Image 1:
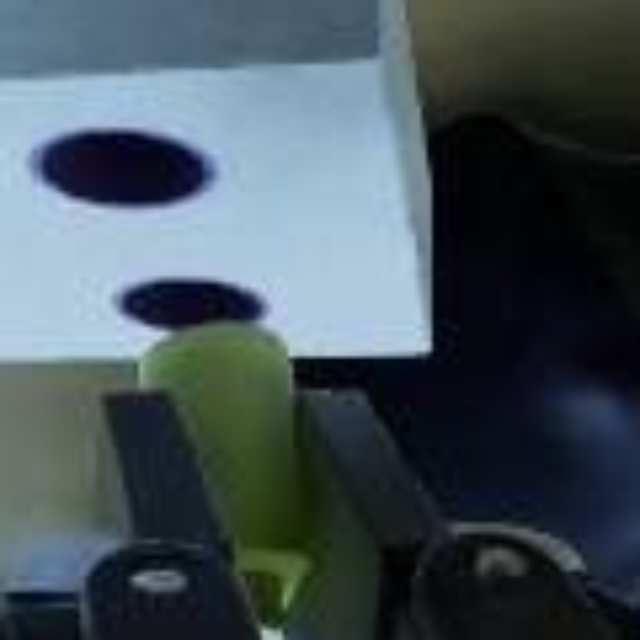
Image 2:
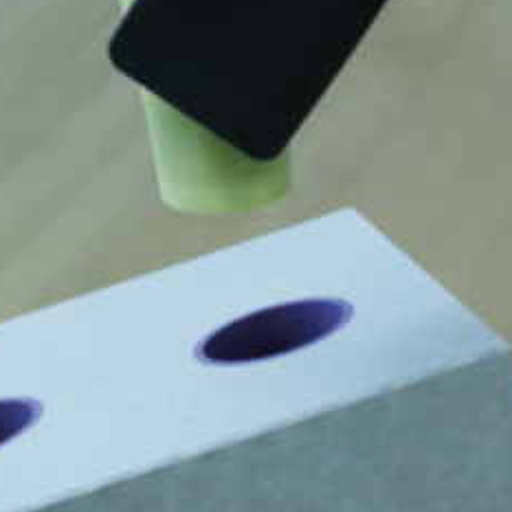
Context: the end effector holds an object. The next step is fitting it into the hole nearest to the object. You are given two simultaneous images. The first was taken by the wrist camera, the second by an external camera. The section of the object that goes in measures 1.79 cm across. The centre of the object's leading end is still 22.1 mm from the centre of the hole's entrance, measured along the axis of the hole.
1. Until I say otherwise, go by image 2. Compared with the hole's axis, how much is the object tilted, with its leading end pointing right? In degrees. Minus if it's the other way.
-9

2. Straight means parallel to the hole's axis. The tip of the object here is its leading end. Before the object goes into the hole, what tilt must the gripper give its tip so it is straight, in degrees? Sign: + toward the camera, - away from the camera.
+9°

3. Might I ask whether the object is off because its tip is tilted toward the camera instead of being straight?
No

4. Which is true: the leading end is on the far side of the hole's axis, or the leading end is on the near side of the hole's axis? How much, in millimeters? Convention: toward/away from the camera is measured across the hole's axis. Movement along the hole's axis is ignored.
Near side, 11.5 mm

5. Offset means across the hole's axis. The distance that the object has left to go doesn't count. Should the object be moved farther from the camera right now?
Yes
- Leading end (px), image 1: (214, 359)
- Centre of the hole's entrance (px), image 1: (122, 170)
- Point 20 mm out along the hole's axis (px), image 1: (109, 337)
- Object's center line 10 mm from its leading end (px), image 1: (222, 443)
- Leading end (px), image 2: (228, 187)
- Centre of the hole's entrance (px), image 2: (273, 330)
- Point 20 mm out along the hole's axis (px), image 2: (229, 183)
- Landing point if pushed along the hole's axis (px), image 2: (279, 359)
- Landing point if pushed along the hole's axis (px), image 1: (224, 171)

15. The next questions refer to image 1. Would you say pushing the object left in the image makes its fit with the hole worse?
No

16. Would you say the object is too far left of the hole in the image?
No
